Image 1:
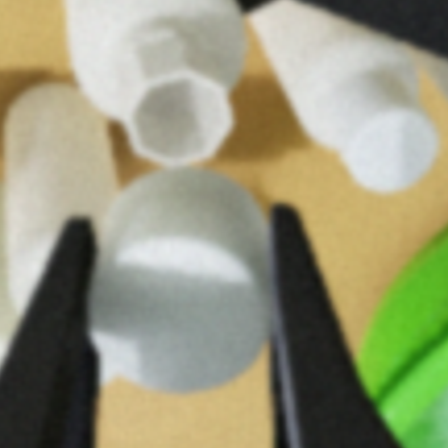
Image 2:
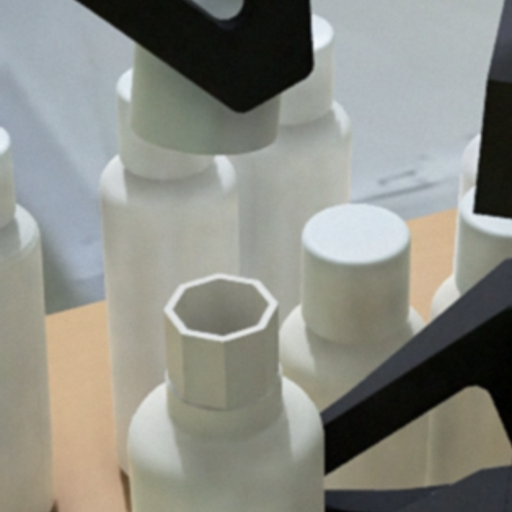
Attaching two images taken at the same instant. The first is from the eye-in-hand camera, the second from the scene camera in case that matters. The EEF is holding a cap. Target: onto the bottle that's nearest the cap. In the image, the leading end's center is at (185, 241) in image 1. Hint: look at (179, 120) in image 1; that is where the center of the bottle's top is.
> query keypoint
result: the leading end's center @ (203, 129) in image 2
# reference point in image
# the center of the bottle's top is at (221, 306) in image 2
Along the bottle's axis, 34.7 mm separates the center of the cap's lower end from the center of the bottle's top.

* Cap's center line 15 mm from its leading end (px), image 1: (181, 292)
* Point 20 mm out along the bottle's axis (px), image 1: (196, 179)
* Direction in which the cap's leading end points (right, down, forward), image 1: [0.04, -0.37, 0.93]
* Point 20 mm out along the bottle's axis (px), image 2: (218, 213)
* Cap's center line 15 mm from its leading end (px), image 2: (210, 44)
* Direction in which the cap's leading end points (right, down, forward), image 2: [-0.11, 0.93, 0.34]
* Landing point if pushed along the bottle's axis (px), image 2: (209, 294)
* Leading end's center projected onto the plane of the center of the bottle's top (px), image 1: (157, 128)

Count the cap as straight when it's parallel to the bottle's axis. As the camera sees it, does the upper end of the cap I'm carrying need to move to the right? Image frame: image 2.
No

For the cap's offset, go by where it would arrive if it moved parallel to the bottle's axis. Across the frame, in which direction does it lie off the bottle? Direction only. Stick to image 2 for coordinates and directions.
left

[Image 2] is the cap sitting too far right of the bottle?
no

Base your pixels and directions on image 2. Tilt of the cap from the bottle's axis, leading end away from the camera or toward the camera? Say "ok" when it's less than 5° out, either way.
Toward

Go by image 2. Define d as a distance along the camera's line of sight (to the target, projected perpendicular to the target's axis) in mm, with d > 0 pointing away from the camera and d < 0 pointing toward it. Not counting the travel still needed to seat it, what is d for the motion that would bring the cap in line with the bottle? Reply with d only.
-3.6

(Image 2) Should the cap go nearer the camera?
Yes
